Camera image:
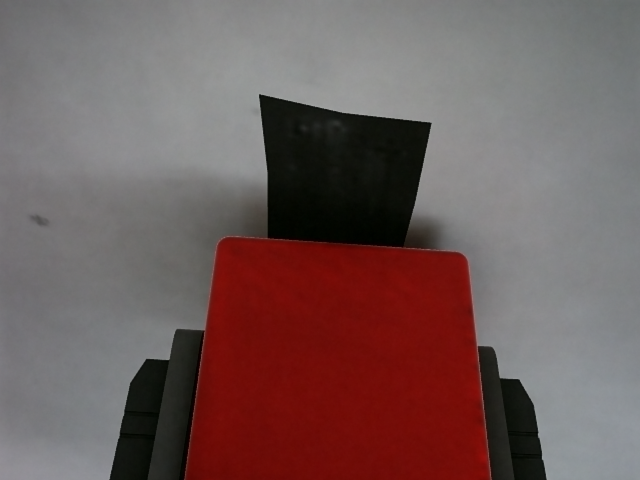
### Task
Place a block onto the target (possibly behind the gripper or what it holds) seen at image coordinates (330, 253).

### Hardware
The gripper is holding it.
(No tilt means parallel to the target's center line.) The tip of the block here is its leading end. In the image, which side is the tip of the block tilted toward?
Left
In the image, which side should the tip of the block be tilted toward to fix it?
Right
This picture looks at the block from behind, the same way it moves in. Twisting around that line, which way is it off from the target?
Clockwise.
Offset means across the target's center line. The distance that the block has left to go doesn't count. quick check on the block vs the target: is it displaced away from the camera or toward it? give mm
away from the camera, 2.2 mm
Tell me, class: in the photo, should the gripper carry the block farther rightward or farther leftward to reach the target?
It should carry it farther leftward.
